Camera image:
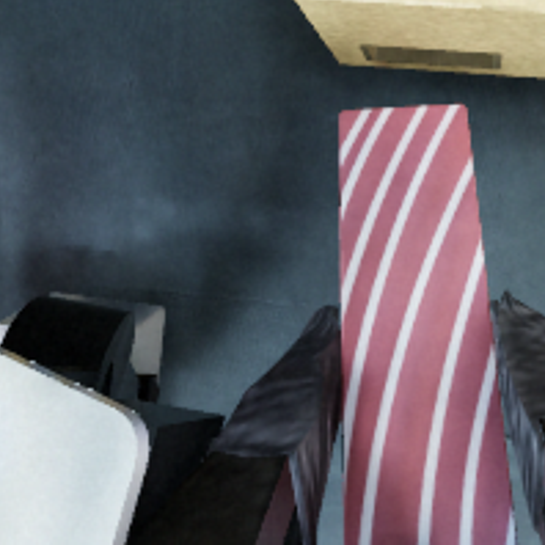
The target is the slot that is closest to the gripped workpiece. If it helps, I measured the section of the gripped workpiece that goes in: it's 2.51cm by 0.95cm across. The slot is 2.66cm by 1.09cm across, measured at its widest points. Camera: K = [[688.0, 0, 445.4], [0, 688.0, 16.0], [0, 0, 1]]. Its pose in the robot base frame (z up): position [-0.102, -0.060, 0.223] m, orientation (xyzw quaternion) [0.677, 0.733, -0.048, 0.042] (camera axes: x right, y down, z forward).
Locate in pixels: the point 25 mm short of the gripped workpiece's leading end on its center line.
(411, 238)

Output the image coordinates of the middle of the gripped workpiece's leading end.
(403, 115)

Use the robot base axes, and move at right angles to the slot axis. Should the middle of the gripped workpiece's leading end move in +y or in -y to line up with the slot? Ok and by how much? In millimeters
4.5 mm +y

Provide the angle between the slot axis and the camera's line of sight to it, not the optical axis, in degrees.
74

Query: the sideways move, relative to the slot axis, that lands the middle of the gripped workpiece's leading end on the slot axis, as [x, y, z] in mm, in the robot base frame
[0.5, 4.5, -1.8]

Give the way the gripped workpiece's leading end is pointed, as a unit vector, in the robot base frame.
[-0.81, -0.23, -0.55]

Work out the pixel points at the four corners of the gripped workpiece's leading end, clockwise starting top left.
(338, 109), (465, 100), (463, 121), (343, 130)

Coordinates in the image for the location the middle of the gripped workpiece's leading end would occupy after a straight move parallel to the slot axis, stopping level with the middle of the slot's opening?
(409, 53)

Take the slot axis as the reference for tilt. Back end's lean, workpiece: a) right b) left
a

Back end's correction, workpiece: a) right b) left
b

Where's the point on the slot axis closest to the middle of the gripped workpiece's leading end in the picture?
(425, 118)

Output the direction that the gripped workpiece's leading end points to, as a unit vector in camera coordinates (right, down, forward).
[-0.09, -0.81, 0.57]

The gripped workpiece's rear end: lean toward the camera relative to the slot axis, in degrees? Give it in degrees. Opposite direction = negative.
16

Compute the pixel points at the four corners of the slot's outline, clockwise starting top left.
(365, 45), (495, 54), (494, 68), (373, 60)

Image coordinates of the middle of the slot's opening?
(431, 57)

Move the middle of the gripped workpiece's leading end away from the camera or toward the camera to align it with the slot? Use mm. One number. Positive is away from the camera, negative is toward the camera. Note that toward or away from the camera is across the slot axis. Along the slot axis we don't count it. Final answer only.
1.1

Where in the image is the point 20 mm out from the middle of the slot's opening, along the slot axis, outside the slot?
(422, 152)

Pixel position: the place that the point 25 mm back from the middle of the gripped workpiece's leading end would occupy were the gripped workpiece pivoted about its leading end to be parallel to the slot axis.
(389, 244)

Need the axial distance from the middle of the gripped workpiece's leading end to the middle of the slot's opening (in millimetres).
13.2
